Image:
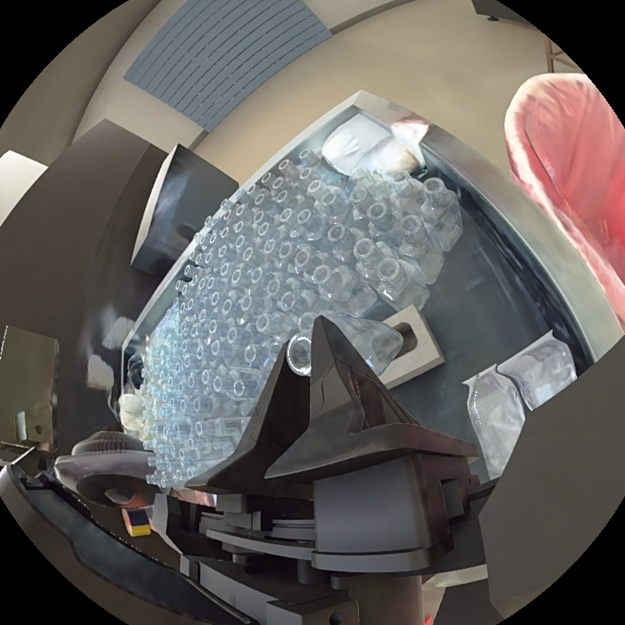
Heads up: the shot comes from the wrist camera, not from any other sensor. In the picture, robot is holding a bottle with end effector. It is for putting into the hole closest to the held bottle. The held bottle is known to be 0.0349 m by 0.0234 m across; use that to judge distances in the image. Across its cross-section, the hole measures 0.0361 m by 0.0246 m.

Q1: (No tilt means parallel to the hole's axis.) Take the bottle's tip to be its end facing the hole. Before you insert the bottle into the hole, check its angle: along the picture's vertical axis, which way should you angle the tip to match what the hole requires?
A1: Down
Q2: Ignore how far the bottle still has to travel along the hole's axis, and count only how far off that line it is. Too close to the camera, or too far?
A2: Too close.
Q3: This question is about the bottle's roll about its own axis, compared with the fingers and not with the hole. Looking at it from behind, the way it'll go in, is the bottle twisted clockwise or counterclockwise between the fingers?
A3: counterclockwise
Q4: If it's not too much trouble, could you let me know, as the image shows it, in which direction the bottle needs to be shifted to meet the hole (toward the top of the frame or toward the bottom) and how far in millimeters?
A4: Toward the top of the frame, 8.2 mm
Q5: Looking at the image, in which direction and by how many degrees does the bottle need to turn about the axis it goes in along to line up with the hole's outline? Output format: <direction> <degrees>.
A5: clockwise 26
